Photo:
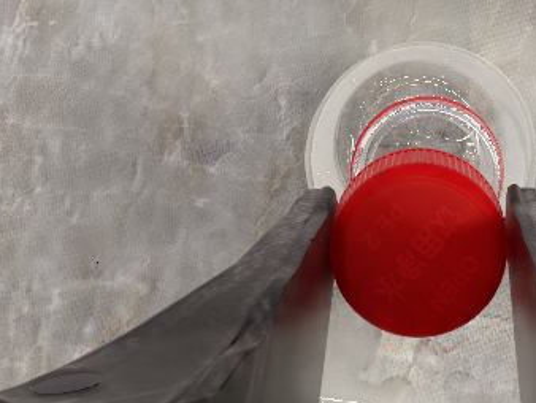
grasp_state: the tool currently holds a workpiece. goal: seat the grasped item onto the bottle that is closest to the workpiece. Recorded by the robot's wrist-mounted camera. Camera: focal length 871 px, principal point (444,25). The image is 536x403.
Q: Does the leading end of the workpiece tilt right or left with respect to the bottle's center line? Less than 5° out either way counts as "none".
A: none

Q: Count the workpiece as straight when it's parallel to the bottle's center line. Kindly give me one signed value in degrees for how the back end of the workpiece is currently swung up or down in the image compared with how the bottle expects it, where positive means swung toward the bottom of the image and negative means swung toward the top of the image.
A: +9°

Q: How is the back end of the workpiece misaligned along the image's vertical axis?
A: Tilted down

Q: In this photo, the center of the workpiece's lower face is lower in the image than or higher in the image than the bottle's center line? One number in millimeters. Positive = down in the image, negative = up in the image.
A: 8.8

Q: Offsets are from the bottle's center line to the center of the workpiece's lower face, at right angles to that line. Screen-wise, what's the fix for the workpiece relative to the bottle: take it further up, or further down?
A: Take it further up on the screen.

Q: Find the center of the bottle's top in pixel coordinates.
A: (428,177)

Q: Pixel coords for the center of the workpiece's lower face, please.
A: (419,232)

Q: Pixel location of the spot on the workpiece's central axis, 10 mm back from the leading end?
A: (419,251)

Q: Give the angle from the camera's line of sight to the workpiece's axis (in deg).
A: 17

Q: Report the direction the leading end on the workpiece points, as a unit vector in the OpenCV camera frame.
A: [-0.03, -0.06, 1.00]

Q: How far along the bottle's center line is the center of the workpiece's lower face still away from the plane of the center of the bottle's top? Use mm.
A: Can't tell exactly when looking along the axis: probably 0 to 12 mm. A side view would help.

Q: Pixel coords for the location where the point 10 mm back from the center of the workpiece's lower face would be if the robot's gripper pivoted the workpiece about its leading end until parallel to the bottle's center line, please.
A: (419,241)

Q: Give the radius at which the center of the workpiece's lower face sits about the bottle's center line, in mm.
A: 8.9
